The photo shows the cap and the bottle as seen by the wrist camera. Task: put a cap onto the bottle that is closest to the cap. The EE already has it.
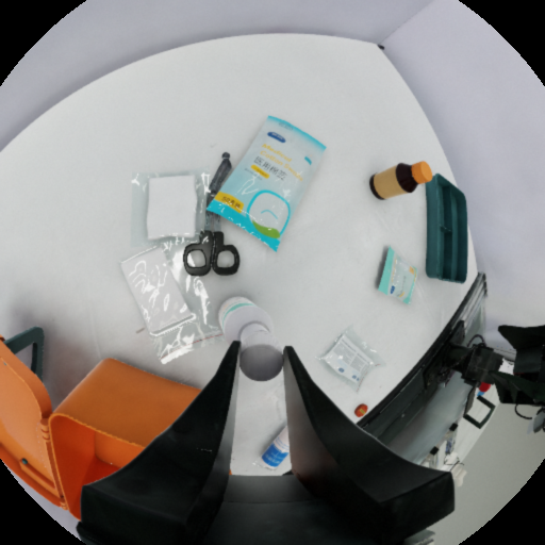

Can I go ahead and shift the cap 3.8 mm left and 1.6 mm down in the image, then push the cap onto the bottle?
Not yet. That move goes the wrong way. Tilt the cap's tail end 15° right, pivoting on its leading end. Move the cap 3.8 mm right and 1.6 mm down in the image. Then guide it straight on.
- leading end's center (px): (260, 350)
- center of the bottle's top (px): (260, 344)
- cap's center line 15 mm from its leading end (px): (261, 359)
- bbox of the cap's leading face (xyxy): [240, 331, 281, 368]
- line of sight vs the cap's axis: 24°
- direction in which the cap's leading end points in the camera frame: [-0.07, -0.07, 1.00]
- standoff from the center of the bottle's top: 14.9 mm
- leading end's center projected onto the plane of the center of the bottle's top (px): (255, 343)
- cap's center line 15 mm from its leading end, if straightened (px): (267, 358)
